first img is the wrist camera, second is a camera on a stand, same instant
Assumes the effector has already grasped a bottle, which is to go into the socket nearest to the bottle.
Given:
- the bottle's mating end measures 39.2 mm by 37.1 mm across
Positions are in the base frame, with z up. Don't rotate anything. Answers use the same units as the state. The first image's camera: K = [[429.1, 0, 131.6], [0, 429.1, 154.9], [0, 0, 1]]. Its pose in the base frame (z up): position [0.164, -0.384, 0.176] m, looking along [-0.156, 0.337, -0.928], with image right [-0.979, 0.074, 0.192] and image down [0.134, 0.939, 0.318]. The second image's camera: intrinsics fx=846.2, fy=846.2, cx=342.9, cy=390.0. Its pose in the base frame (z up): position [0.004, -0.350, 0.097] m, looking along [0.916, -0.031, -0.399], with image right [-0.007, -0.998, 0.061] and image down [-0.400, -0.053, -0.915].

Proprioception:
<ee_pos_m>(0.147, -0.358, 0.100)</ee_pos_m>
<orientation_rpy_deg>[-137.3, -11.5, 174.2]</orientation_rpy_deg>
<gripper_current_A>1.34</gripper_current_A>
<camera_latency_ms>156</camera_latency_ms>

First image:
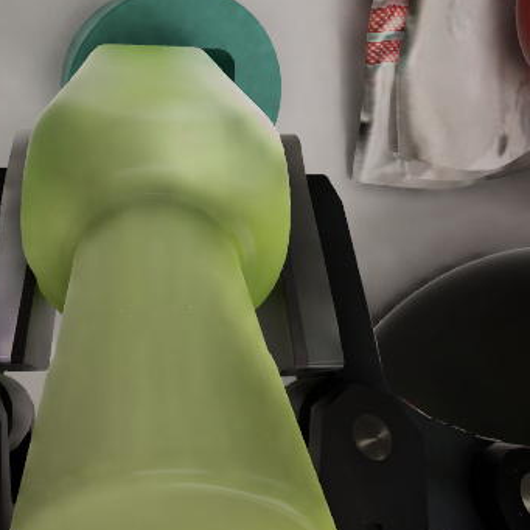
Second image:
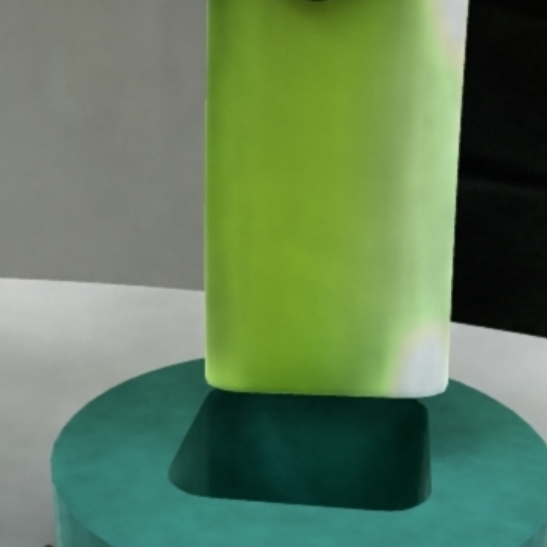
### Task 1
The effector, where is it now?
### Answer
(0.147, -0.358, 0.100)

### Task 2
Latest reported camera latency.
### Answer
156 ms

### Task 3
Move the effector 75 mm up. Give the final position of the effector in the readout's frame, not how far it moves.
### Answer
(0.147, -0.358, 0.175)
